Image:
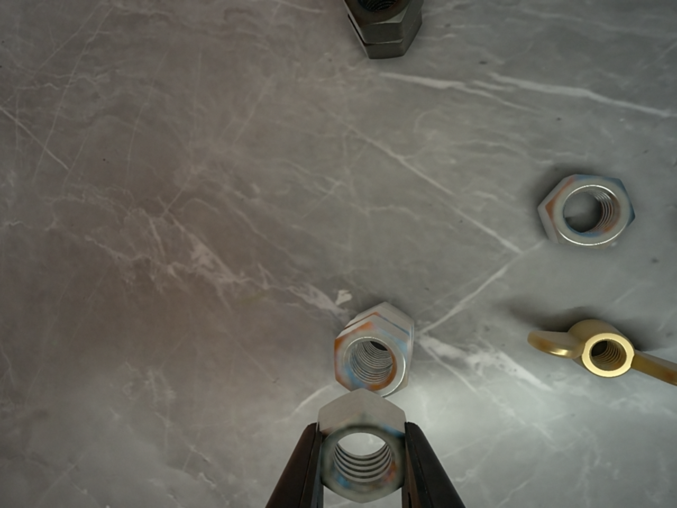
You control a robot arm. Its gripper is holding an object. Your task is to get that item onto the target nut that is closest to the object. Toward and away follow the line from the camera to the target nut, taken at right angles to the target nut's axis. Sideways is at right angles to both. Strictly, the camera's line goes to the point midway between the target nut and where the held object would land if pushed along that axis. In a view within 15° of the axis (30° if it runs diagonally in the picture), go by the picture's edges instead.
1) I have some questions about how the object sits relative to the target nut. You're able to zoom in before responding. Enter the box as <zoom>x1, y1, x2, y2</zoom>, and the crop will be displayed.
<zoom>240, 238, 510, 508</zoom>
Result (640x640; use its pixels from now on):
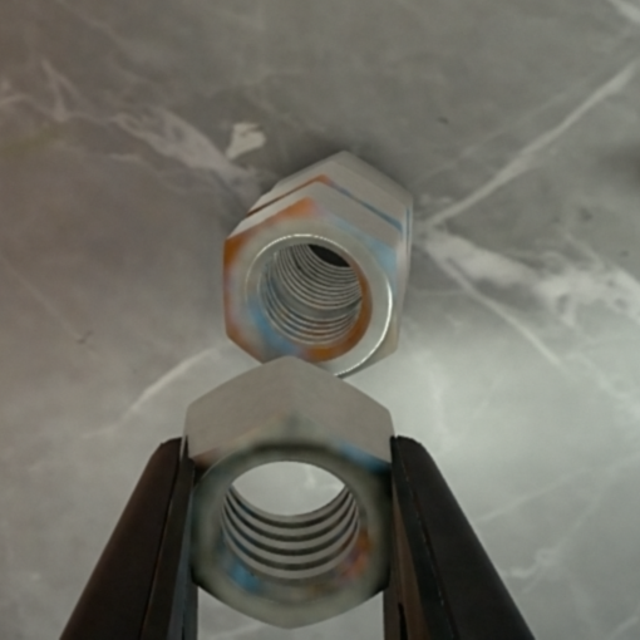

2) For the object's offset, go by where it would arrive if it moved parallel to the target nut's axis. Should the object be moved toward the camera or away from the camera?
toward the camera

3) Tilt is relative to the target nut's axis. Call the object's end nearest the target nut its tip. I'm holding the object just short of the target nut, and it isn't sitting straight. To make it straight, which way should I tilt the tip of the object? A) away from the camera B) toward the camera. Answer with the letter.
A

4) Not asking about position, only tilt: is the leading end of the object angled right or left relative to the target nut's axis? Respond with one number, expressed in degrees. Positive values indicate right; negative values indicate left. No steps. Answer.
-14

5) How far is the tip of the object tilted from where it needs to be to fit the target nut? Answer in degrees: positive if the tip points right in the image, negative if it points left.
-14°
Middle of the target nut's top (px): (305, 299)
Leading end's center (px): (287, 452)
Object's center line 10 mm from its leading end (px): (289, 515)
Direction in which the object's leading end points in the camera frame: [0.04, -0.19, 0.98]
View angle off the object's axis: 37°
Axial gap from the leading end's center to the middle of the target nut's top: 15 mm
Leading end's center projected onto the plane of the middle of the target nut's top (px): (309, 390)
